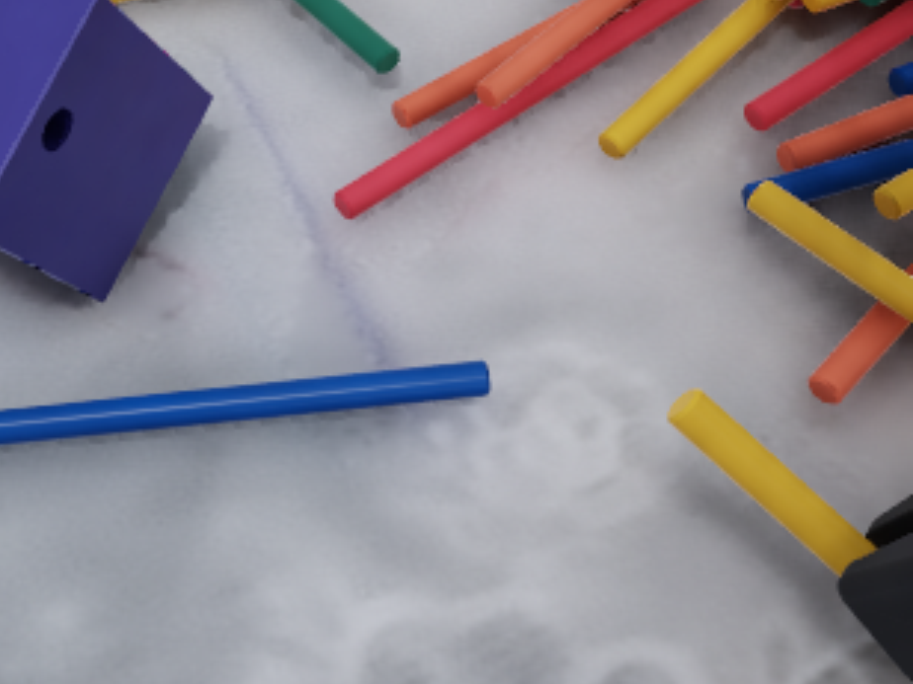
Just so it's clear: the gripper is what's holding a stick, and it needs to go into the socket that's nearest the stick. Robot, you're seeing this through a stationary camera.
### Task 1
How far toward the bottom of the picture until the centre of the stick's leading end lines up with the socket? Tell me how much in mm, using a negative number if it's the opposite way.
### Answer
2.7
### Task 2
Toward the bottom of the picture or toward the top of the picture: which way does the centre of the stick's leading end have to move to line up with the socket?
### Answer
Down
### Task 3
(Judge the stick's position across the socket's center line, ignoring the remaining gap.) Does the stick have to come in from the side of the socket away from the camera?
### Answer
Yes
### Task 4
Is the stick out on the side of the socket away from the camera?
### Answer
Yes
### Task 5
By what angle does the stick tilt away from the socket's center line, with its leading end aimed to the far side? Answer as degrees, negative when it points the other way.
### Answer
-27
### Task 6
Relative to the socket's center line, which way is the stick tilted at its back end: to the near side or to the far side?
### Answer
Far side
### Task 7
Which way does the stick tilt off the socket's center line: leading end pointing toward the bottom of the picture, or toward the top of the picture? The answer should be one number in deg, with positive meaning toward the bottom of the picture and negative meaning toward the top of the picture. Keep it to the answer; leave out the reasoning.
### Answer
-17
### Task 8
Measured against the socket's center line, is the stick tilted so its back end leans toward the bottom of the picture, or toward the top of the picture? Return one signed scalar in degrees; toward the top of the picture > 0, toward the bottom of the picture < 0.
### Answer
-17
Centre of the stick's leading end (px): (681, 402)
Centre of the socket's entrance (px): (57, 129)
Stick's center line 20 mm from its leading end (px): (823, 530)
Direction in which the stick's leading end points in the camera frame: [-0.74, -0.67, 0.02]
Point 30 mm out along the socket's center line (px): (249, 222)
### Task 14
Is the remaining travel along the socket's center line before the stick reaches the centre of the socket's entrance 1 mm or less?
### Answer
No
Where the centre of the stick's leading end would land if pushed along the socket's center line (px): (71, 113)
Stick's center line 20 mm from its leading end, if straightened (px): (870, 492)
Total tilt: 31°
